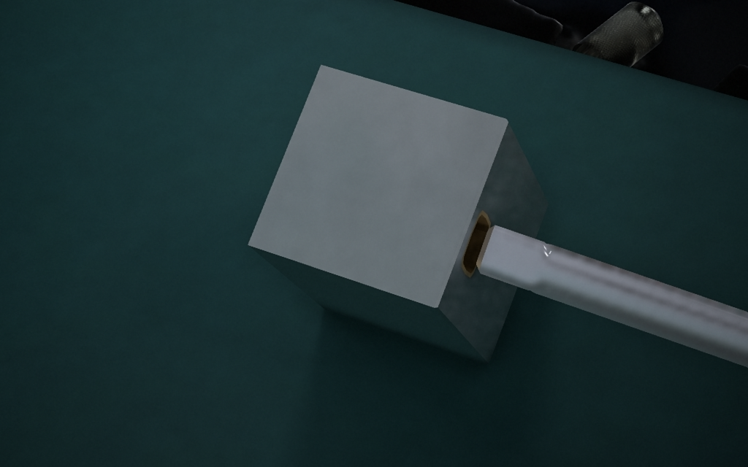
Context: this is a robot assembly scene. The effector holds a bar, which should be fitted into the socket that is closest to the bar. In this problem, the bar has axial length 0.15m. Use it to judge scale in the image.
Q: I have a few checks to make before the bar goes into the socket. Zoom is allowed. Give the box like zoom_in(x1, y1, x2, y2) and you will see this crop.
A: zoom_in(420, 170, 640, 390)
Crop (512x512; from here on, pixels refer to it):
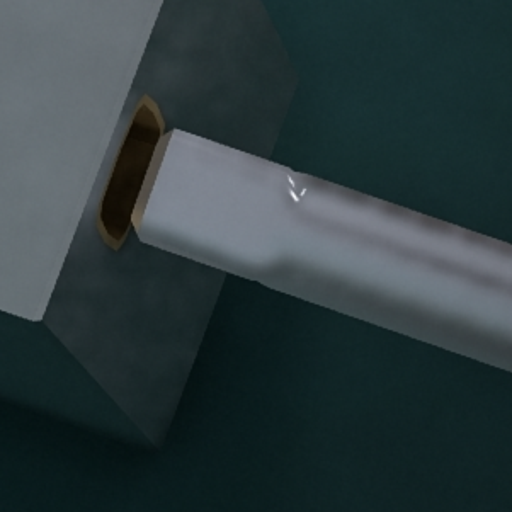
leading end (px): [146, 181]
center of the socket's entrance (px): [130, 173]
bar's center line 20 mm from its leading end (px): [374, 260]
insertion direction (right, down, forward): [-0.90, -0.29, 0.32]
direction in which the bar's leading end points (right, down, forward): [-0.94, -0.33, 0.13]
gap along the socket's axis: 1.4 mm
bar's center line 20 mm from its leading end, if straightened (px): [371, 253]
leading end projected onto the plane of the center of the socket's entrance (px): [131, 176]
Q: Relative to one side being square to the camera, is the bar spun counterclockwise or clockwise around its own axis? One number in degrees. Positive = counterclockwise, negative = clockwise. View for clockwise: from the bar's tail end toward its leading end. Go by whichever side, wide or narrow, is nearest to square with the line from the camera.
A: -5
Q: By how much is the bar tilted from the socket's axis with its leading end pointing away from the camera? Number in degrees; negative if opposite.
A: -11
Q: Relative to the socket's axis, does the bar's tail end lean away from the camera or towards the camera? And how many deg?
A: 11° away
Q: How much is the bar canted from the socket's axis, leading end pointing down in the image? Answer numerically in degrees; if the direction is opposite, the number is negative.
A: -1
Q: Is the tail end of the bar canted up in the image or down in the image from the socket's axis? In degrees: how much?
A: 1° down
